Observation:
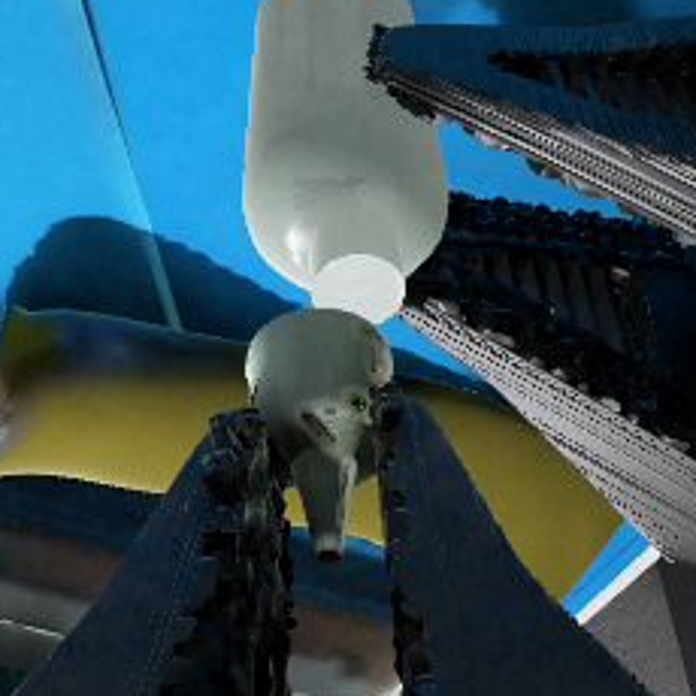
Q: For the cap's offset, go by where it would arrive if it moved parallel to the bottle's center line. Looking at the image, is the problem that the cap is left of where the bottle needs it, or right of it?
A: It's left of it.
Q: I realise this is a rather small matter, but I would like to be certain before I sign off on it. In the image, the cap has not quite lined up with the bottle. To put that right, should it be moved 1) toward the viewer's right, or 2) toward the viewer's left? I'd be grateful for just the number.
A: 1
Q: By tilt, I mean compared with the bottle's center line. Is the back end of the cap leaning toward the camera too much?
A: No
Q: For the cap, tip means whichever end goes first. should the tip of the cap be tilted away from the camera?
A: yes
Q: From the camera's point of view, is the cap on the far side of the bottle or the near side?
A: The near side
